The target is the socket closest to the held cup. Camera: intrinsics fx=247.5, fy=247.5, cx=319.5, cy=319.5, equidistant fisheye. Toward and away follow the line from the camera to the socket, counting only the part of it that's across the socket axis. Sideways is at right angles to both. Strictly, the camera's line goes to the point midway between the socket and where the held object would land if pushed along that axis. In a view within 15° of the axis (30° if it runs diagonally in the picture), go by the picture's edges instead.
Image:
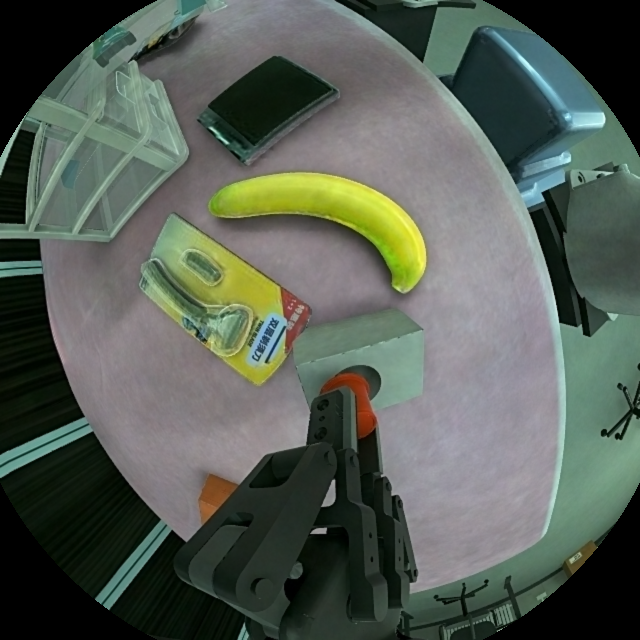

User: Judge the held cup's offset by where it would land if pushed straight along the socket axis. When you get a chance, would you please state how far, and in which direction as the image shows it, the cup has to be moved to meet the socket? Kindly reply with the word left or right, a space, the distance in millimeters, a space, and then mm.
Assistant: right 8 mm
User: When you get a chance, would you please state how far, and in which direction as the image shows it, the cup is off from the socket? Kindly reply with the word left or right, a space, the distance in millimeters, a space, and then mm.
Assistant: left 8 mm
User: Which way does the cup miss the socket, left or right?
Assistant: left
